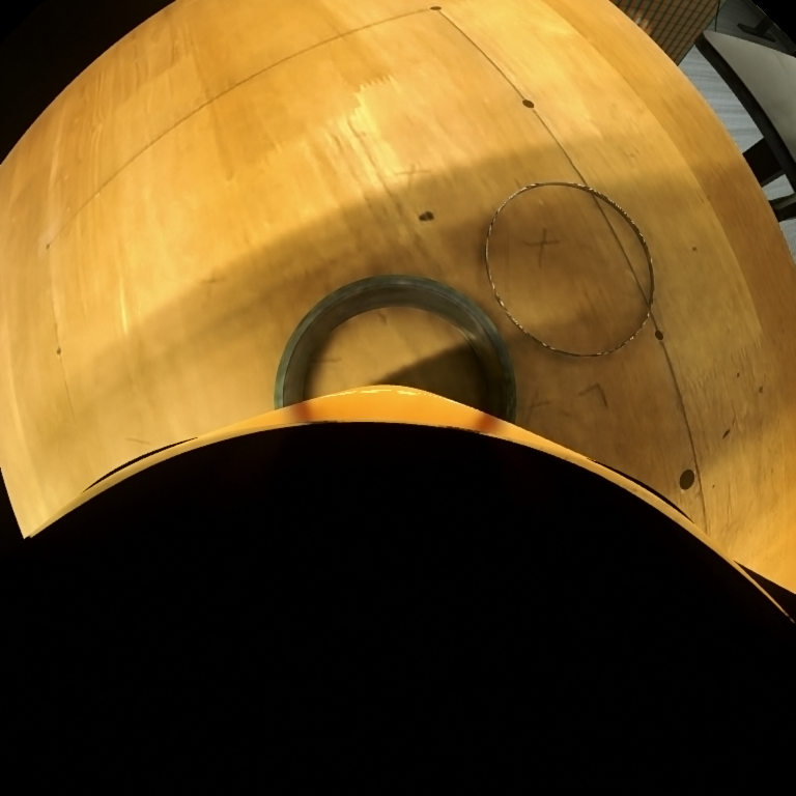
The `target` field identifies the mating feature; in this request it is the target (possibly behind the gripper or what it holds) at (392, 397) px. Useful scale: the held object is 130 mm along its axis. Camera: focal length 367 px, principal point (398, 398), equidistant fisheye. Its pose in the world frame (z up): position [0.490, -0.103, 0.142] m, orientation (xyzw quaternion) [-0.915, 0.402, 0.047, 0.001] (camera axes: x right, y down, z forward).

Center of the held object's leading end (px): (386, 498)
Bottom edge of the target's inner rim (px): (392, 510)
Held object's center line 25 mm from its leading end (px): (384, 529)
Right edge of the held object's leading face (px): (487, 495)
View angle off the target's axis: 6°
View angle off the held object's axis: 19°
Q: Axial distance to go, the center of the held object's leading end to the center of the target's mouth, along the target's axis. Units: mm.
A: Unclear from nearly end-on: roughly 0 to 9 mm. A side view would settle it.
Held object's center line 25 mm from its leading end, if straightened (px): (374, 527)
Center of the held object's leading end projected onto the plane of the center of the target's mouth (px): (388, 492)
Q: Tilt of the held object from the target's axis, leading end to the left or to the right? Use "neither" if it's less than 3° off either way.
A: Left
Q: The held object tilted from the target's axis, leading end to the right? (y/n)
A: No
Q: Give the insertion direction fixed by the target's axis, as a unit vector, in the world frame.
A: [0.00, 0.00, -1.00]
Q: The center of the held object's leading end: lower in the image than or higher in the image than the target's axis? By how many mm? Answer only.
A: 31.6 mm lower
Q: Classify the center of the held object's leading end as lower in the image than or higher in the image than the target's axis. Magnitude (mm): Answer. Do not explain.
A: 31.6 mm lower
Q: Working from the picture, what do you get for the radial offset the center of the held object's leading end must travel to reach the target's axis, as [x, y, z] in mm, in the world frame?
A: [24.1, 20.4, 0.0]
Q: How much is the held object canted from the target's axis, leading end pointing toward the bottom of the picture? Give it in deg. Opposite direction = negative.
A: -1
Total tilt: 6°
